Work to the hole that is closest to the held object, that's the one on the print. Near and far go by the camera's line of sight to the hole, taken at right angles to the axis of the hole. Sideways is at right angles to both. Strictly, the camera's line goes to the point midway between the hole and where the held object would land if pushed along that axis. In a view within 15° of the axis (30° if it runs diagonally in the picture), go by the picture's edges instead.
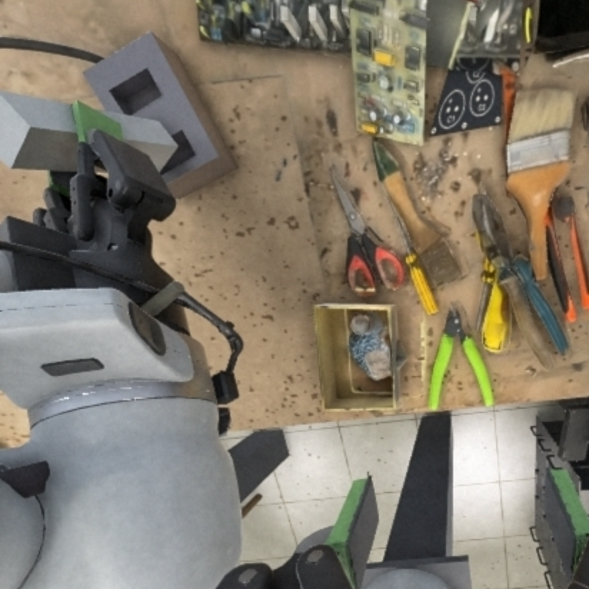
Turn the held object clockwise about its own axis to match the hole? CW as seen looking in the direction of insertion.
Yes
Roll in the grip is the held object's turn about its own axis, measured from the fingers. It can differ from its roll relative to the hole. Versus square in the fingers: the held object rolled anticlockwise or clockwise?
Anticlockwise
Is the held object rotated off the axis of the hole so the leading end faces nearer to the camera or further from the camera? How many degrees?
1 degree nearer
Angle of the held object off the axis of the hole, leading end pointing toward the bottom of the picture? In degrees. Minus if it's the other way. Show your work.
Leading end at [157, 149]
50 mm back along its center line: [100, 143]
If it were straight, that would be at [101, 122]
The difference has a component of 19.8 px toward the bottom of the picture
At about 1.38 px/mm, that's 19.8 / 1.38 = 14.3 mm
Its tail end leans asin(14.3 / 50) = 17° that way, so its leading end points toward the top of the picture
=> -17
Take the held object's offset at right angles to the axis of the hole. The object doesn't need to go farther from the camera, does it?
No, it doesn't.
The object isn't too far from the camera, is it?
Yes, it is.
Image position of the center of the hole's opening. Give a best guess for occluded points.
[171, 153]
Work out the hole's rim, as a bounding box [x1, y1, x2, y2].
[144, 129, 197, 176]
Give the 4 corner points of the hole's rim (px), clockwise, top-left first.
[144, 150], [182, 129], [197, 155], [160, 176]
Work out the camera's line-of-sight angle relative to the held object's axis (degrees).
44
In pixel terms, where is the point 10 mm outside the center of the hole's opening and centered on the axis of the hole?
[162, 148]
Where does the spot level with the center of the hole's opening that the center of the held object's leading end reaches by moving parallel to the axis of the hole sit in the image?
[167, 154]
